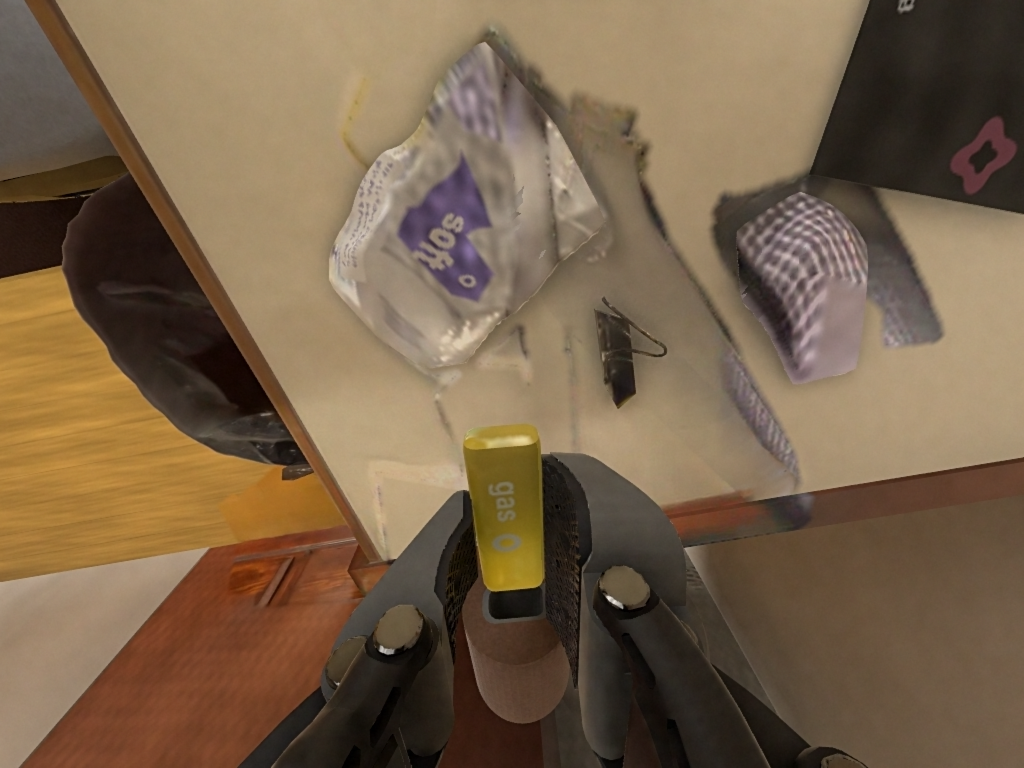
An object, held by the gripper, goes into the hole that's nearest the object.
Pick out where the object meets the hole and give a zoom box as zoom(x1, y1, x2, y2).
zoom(280, 350, 670, 740)
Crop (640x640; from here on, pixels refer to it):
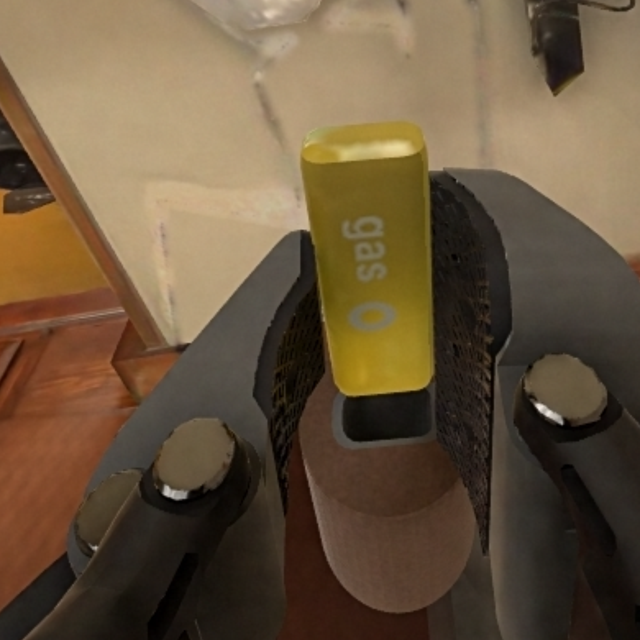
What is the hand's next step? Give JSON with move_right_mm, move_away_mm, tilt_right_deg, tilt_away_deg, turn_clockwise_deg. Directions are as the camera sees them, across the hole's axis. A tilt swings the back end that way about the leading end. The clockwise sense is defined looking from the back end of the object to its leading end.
{"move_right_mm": 0.0, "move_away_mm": 6.6, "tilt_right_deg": 0, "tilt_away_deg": 0, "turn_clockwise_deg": 0}
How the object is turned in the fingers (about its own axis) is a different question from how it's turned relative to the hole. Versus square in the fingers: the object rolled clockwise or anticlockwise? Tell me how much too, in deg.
0°
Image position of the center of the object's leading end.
(384, 372)
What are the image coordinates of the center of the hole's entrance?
(387, 412)
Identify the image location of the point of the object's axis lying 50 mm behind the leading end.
(367, 190)
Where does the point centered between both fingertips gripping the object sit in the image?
(373, 239)
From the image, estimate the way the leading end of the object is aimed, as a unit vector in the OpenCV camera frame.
[0.06, 0.89, 0.44]
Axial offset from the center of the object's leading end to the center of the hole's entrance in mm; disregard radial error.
26 mm
